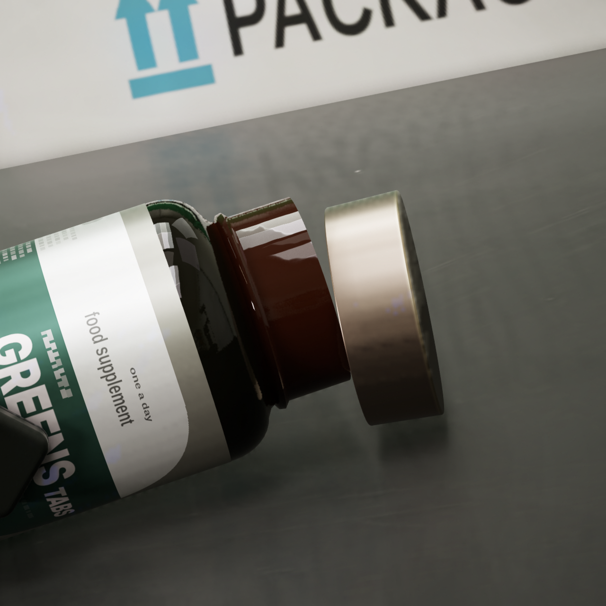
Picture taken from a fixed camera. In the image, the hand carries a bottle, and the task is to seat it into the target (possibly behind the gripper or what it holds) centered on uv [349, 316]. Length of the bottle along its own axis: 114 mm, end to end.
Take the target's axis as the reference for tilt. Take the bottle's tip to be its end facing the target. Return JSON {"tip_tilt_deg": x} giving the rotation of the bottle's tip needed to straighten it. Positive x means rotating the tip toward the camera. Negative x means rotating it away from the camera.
{"tip_tilt_deg": 11}
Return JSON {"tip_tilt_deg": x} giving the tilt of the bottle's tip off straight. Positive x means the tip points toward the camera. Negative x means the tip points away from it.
{"tip_tilt_deg": -11}
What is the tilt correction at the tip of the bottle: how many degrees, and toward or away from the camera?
11° toward the camera
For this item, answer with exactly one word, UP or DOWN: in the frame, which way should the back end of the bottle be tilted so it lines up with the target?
UP
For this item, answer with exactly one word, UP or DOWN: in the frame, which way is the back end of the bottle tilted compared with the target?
DOWN
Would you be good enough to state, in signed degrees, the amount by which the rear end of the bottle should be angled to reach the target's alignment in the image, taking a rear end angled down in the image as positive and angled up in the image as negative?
-7°
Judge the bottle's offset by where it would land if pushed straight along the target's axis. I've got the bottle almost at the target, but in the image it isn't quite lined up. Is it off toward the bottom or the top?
top
